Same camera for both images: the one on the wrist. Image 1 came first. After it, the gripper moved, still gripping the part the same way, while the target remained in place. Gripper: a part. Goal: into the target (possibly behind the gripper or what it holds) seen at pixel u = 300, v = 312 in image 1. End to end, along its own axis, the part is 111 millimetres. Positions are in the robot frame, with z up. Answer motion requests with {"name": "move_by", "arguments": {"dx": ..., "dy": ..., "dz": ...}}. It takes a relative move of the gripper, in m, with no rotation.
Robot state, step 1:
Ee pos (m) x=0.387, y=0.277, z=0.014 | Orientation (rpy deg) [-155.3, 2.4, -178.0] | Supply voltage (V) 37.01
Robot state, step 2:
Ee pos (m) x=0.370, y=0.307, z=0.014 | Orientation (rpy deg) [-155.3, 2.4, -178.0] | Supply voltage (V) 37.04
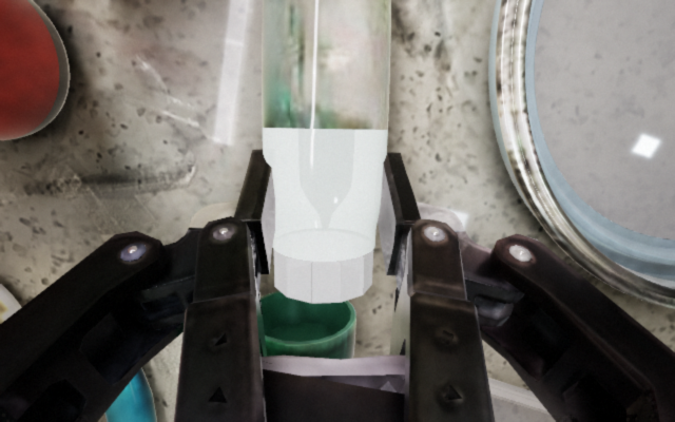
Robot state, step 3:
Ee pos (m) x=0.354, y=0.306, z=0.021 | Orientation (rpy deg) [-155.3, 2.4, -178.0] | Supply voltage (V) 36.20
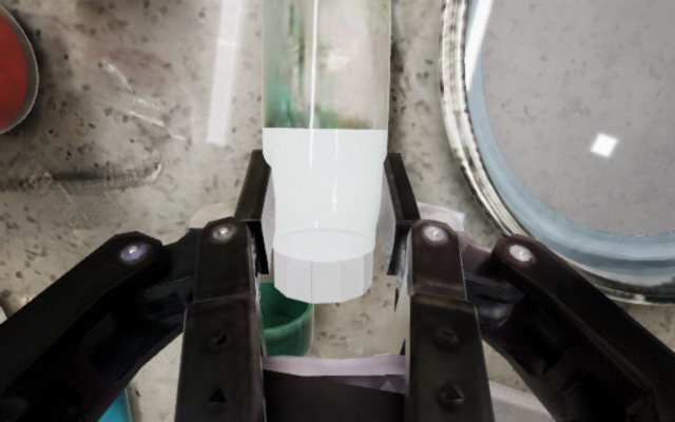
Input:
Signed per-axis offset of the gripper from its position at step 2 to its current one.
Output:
x=-0.016, y=-0.001, z=0.007
